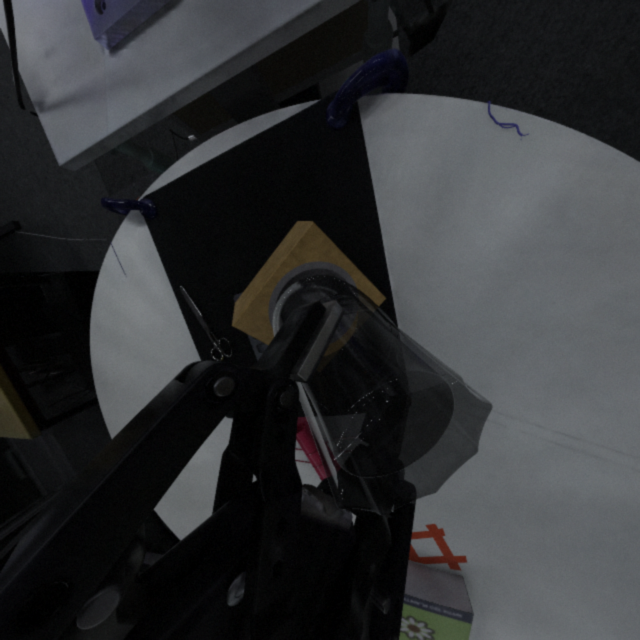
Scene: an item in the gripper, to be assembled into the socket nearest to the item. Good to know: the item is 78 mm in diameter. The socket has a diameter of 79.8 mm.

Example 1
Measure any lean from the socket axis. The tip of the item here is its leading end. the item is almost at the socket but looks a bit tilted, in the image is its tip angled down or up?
its tip is angled down.

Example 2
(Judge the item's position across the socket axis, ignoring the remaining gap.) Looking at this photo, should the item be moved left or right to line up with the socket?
It should be moved right.

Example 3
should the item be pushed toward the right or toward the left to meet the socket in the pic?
toward the right

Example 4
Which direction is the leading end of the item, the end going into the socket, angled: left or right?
right

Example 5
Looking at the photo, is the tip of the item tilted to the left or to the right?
To the right.
